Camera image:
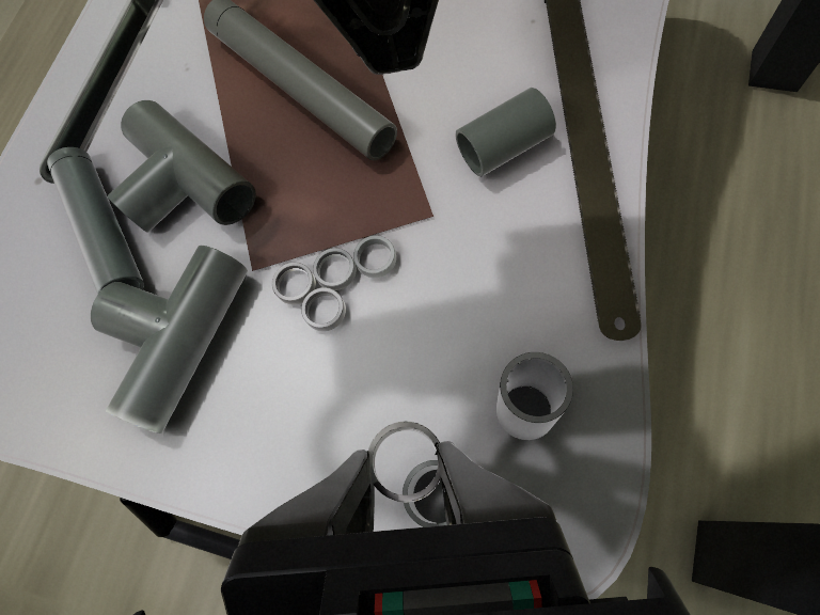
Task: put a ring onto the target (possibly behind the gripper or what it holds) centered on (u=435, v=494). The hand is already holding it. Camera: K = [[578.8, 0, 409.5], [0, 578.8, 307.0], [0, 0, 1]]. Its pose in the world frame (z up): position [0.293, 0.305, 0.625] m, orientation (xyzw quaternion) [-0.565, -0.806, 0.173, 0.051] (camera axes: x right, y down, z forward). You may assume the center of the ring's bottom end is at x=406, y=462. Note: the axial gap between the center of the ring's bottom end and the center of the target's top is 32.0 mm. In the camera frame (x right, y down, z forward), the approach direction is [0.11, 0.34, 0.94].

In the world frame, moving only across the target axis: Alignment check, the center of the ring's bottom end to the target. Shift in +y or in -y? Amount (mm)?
+y, 10.4 mm
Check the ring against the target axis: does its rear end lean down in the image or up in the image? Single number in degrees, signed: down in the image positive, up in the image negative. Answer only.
0
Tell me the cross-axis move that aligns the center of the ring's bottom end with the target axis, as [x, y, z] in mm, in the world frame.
[6.1, 10.4, 0.0]
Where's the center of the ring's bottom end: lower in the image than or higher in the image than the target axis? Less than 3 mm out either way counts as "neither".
higher
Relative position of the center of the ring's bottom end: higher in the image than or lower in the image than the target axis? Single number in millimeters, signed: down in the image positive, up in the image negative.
-9.4
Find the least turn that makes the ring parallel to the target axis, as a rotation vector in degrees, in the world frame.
[4, 2, 0]
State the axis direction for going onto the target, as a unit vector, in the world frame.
[0.00, 0.00, -1.00]
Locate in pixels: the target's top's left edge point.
x=401, y=494
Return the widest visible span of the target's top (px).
70 px
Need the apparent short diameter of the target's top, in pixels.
66 px
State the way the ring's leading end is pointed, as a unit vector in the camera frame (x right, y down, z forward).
[0.04, 0.34, 0.94]
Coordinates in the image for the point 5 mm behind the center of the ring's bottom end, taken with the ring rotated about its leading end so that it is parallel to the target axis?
x=404, y=461
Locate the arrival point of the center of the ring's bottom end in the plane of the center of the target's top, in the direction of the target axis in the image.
x=415, y=469
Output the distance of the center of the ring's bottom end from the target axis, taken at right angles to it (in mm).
12.0 mm
